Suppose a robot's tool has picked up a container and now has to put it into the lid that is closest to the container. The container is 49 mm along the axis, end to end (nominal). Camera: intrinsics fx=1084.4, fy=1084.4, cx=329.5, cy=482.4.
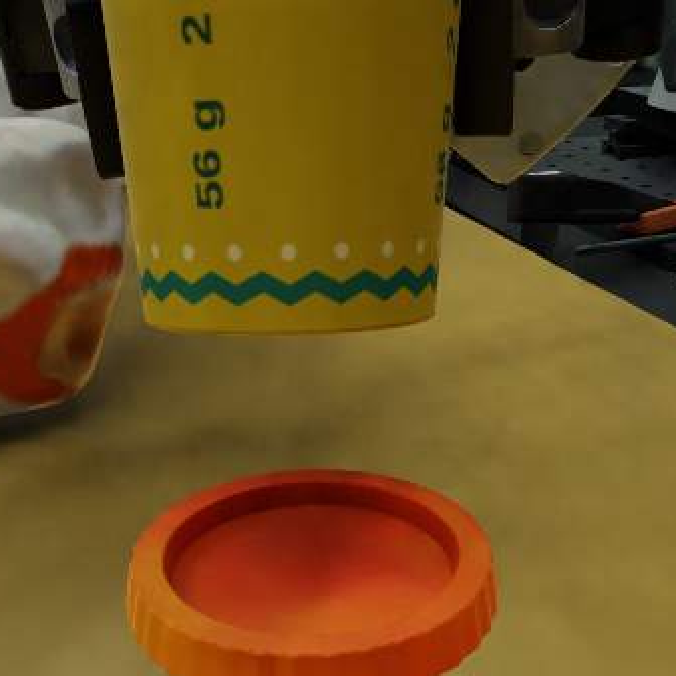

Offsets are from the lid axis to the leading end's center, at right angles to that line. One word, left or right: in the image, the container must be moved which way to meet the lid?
right

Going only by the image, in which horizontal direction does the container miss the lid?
Leftward

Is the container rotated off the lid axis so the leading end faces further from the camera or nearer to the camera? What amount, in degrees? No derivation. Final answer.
12 degrees nearer
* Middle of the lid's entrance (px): (311, 547)
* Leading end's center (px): (290, 318)
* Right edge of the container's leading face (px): (434, 315)
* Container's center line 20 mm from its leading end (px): (285, 144)
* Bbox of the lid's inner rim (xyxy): [166, 481, 457, 631]
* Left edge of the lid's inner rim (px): (163, 553)
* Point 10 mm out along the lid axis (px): (309, 481)
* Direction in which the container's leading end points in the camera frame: [0.02, 0.97, 0.26]
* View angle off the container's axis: 84 degrees
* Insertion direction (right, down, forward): [0.02, 0.89, 0.46]
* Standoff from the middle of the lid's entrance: 32.0 mm
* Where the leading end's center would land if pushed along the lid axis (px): (299, 547)
